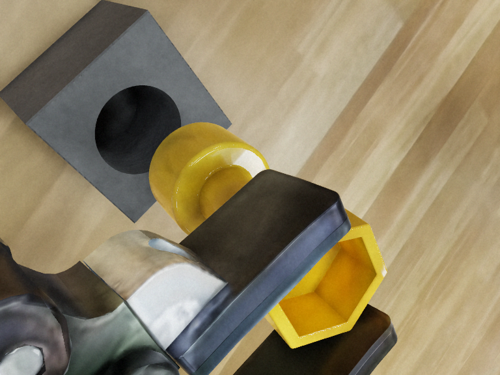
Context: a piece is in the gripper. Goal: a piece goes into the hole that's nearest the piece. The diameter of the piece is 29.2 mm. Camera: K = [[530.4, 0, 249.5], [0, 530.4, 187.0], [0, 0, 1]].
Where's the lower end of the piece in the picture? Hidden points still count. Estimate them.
(195, 169)

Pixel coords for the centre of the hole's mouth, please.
(140, 130)

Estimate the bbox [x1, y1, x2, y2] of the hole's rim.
[94, 85, 181, 174]

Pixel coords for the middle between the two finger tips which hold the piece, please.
(337, 253)

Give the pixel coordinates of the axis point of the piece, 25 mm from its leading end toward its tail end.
(233, 202)

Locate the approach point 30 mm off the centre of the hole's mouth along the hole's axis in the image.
(181, 158)

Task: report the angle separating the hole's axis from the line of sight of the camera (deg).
27.6

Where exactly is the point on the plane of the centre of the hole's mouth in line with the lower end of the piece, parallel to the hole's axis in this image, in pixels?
(152, 140)

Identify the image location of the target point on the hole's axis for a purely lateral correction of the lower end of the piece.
(182, 159)

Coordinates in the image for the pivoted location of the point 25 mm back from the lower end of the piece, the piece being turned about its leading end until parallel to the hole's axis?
(241, 200)

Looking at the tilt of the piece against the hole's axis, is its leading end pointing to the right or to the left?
right

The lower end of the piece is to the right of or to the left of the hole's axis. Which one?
right

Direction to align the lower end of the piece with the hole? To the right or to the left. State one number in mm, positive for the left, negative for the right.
4

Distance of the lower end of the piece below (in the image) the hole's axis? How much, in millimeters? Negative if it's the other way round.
4

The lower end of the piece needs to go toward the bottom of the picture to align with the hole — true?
no
